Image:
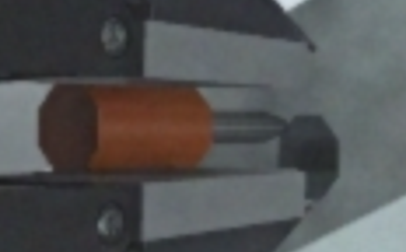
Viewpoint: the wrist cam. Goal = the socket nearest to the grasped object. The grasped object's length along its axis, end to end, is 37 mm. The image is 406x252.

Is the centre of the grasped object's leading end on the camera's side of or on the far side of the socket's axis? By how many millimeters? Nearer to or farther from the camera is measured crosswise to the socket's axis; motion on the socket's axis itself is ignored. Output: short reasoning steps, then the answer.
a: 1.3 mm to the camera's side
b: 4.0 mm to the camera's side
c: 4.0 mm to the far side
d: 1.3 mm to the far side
Leading end at [286, 126], socket at [307, 157]
Gap along the axis ≈ 0.6 mm
Pushed straight in, it lands at [289, 126]
Its miss has a component of 17.9 px away from the camera
Scale that way ≈ 4.5 px/mm
Offset = 17.9 / 4.5 = 4.0 mm
=> c

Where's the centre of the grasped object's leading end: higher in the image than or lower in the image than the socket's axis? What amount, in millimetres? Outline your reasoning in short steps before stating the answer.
Leading end at [286, 126], socket at [307, 157]
Gap along the axis ≈ 0.6 mm
Pushed straight in, it lands at [289, 126]
Its miss has a component of 31.3 px up in the image
Scale that way ≈ 6.5 px/mm
Offset = 31.3 / 6.5 = 4.8 mm
=> 4.8 mm higher

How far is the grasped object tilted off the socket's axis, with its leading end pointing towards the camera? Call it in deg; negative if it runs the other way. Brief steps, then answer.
If it were straight, the grasped object would be seen about 49° from end-on
It's seen about 46° from end-on
Its back end leans 49 - 46 = 3° towards the camera, so its leading end points away from the camera
=> -3

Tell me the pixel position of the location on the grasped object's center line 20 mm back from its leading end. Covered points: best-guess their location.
[178, 127]

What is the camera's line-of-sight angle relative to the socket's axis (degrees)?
48

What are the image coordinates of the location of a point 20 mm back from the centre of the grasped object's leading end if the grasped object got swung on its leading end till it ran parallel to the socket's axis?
[172, 127]
